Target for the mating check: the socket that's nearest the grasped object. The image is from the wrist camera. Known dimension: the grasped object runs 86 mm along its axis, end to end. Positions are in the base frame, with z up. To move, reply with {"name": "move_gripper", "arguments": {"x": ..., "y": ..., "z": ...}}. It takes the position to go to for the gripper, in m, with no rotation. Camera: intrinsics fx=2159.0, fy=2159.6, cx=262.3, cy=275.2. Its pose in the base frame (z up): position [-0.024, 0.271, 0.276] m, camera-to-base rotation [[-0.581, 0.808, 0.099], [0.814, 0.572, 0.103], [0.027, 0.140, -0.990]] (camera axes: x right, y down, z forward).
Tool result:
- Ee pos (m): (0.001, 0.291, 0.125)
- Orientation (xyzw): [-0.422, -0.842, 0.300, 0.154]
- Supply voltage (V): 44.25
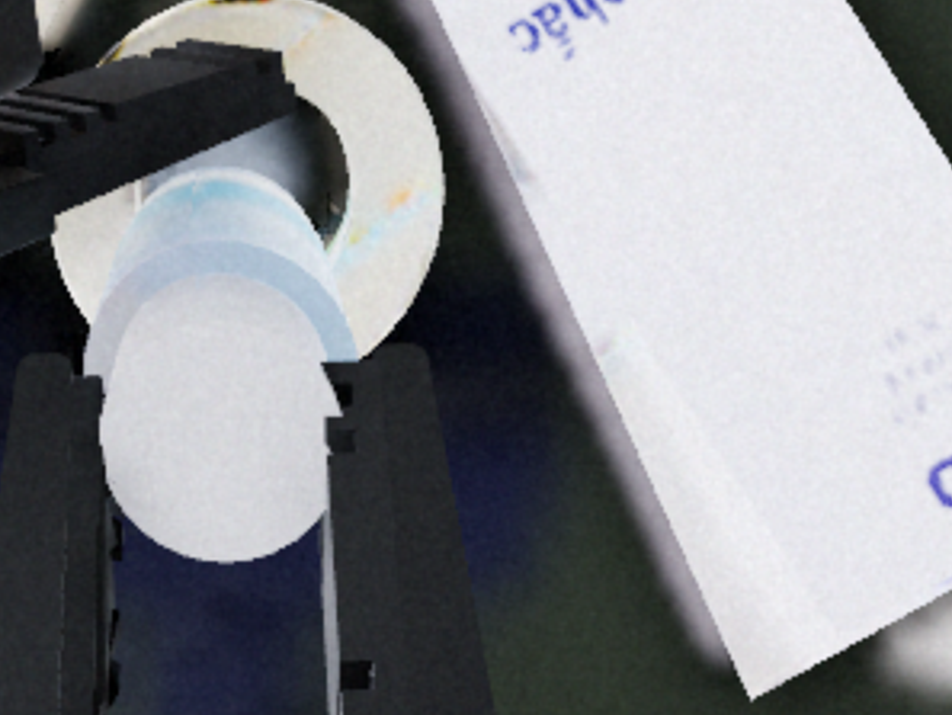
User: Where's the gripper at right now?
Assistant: (0.001, 0.291, 0.125)
